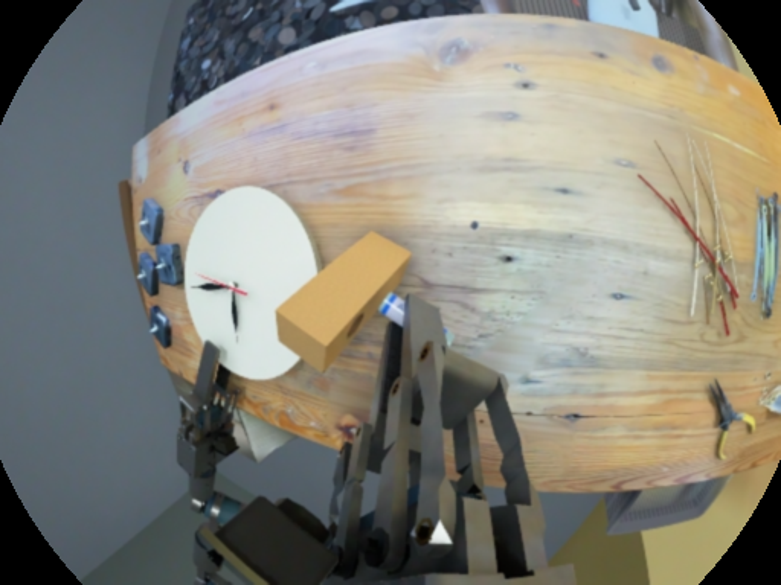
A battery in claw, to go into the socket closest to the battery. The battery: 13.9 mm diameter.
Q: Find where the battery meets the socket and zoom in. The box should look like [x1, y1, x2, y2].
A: [320, 200, 480, 360]
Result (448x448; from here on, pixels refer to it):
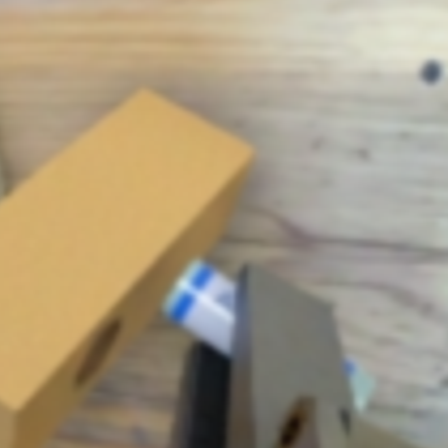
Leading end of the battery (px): [178, 284]
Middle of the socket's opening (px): [98, 353]
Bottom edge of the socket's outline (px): [78, 385]
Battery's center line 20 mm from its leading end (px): [253, 335]
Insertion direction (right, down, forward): [-0.85, -0.50, 0.18]
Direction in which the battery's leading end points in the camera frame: [-0.83, -0.55, 0.08]
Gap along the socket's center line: 6.8 mm
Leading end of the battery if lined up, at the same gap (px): [123, 369]
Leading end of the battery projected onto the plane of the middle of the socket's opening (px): [152, 269]
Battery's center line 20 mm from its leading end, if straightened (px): [256, 331]
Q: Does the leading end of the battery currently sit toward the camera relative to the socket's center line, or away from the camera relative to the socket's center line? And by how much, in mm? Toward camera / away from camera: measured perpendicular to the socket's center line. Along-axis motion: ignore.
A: Hard to tell from this view: somewhere between 4.0 mm toward and 13.0 mm away. I'd look again from closer, or from another side.
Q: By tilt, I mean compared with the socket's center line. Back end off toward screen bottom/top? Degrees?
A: Toward screen bottom, 2°
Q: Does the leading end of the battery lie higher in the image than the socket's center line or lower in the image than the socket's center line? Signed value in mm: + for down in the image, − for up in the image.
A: -22.1
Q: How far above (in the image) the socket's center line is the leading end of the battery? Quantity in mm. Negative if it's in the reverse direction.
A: +22.1
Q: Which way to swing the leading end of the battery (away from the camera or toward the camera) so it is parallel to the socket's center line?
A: Away
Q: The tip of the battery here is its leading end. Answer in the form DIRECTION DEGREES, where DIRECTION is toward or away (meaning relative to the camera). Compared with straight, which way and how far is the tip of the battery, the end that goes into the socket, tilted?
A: toward 6
